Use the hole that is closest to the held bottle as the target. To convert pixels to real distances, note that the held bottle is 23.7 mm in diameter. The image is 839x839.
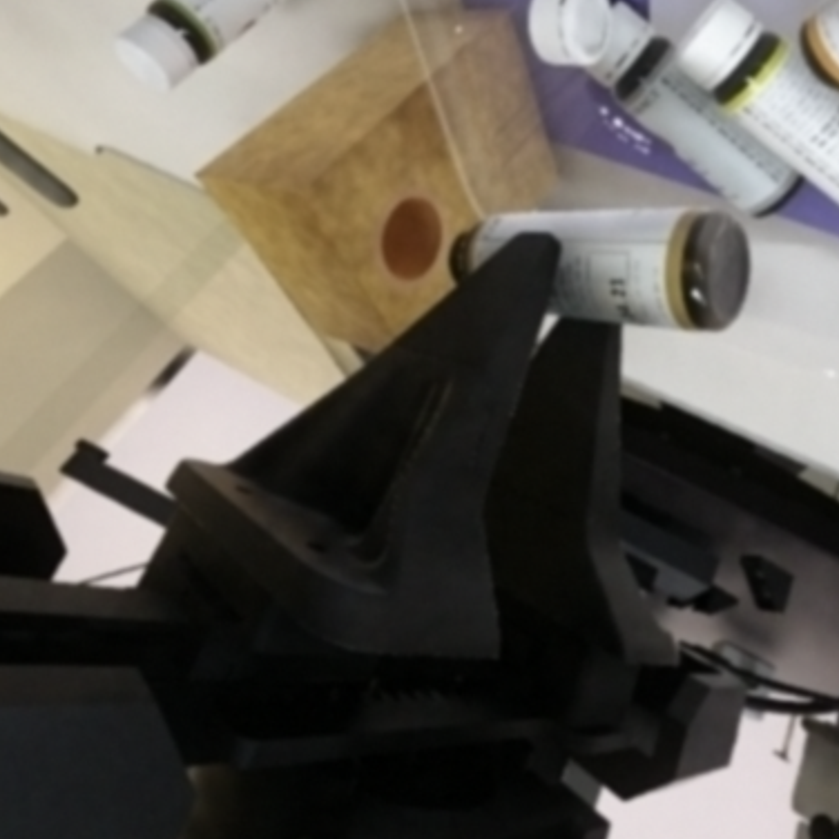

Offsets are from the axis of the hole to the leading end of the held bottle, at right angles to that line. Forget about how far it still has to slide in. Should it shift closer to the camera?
No
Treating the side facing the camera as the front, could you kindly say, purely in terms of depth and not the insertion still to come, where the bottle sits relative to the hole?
In front of it
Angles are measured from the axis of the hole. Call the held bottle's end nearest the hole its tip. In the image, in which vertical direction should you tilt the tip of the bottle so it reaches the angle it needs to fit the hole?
Up
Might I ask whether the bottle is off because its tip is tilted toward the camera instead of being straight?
No
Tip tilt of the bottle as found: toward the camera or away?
As found, the tip is tilted 10° away from the camera.
